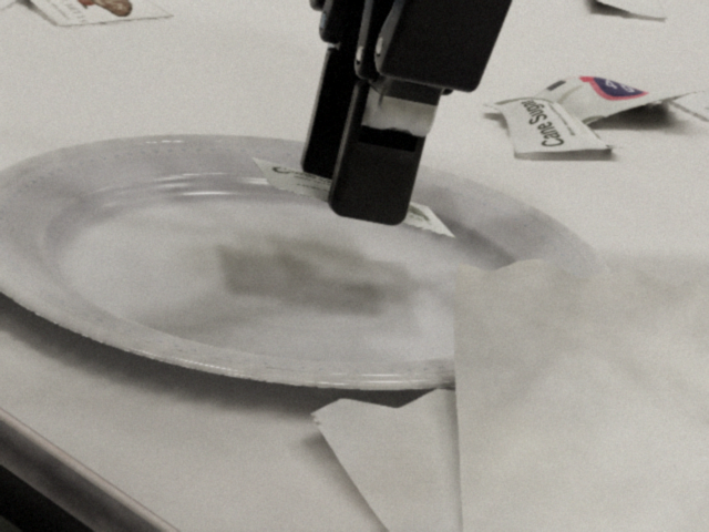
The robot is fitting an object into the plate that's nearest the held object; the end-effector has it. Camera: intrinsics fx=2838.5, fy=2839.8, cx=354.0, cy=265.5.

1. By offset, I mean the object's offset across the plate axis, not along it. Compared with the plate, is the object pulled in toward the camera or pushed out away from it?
Pulled in
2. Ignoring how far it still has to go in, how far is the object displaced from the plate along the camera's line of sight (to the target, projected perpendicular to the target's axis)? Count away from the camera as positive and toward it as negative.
-6.1 mm
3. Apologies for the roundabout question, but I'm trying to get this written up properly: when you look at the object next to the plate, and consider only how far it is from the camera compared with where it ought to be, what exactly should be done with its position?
Move it farther from the camera
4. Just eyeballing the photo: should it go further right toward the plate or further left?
It should go further left.
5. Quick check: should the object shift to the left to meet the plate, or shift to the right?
It should shift to the left.
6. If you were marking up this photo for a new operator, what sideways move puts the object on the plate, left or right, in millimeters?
Left, 15.3 mm
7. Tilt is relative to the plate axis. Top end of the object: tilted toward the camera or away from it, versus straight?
Away
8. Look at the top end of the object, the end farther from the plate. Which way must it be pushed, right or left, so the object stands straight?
Left
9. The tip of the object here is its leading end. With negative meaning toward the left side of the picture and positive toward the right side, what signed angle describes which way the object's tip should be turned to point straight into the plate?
+11°
